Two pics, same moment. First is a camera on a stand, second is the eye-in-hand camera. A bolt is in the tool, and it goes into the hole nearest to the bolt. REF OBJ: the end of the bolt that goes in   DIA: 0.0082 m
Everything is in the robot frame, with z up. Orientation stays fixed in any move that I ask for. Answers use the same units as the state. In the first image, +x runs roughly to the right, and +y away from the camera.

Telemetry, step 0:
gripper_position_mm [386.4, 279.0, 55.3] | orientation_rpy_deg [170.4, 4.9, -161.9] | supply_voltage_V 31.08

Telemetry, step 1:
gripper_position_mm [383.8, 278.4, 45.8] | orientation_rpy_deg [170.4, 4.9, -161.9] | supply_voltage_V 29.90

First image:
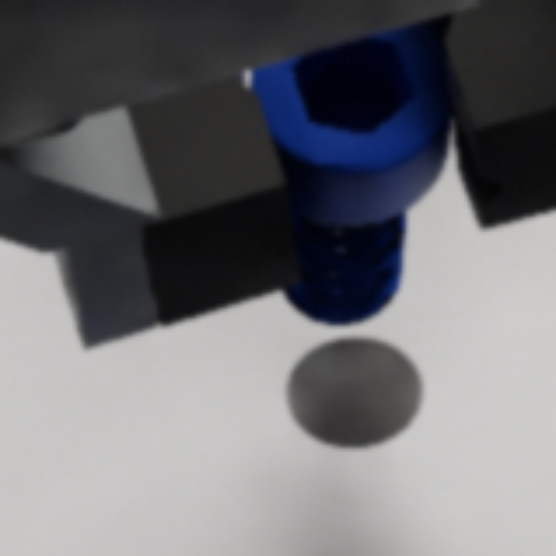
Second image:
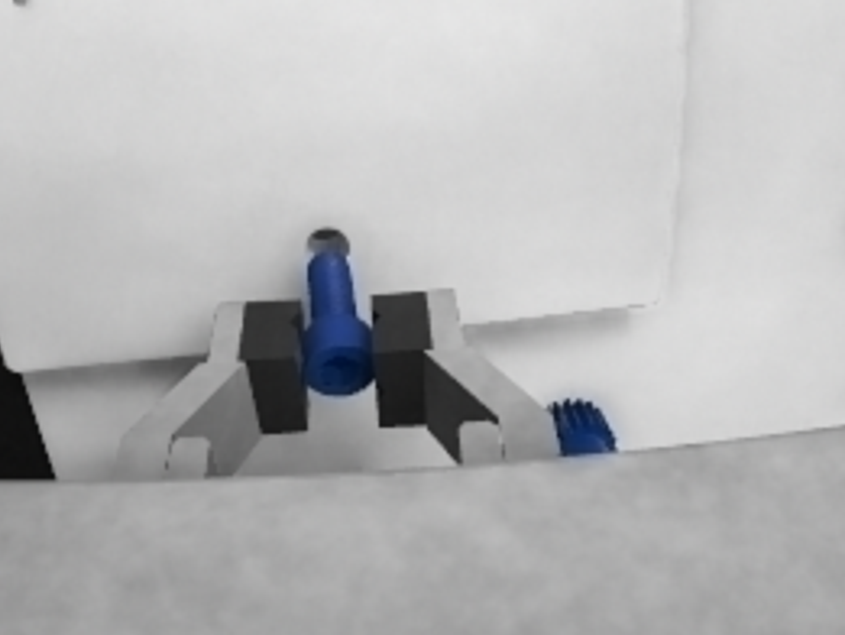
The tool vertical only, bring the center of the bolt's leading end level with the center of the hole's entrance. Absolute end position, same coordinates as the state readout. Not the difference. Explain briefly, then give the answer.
Now at [383.8, 278.4, 45.8]
Move by [0.0, 0.0, -11.4]
x: 383.8 + 0.0 = 383.8
y: 278.4 + 0.0 = 278.4
z: 45.8 - 11.4 = 34.4
Answer: [383.8, 278.4, 34.4]
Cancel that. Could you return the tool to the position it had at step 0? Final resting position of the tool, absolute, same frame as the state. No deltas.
[386.4, 279.0, 55.3]
